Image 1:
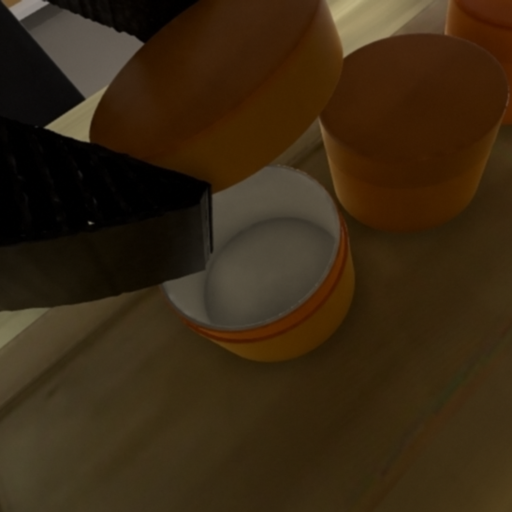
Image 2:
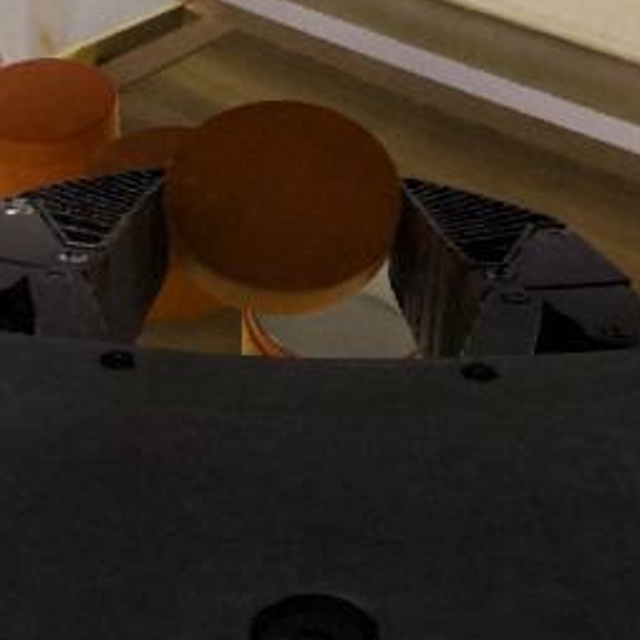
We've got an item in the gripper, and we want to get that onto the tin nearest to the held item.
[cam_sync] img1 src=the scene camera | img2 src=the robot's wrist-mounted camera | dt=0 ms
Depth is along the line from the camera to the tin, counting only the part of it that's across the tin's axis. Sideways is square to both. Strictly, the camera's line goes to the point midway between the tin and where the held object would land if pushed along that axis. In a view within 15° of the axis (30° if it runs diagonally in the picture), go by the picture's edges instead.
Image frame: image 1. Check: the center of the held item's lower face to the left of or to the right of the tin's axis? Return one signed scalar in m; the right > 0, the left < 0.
0.0115
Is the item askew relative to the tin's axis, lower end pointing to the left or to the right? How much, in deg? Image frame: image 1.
Right, 10.7°
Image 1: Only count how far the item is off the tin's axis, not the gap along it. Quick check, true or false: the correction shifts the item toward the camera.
True
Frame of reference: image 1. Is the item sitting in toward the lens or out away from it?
out
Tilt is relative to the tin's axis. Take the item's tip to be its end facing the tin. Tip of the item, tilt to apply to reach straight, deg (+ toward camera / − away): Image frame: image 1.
-10.1°
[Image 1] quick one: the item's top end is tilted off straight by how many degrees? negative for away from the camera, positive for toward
-10.1°
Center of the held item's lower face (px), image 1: (228, 103)
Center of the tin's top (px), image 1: (245, 237)
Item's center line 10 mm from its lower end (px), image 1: (197, 59)
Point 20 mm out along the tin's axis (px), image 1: (212, 187)
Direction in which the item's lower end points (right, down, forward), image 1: [0.39, 0.46, 0.79]
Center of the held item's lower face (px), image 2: (281, 214)
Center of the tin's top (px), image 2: (347, 291)
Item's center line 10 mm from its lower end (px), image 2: (283, 189)
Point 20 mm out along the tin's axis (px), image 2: (357, 235)
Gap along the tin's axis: 0.0256 m
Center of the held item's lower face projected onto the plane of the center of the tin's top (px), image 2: (276, 288)
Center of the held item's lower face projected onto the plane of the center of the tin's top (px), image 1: (264, 182)
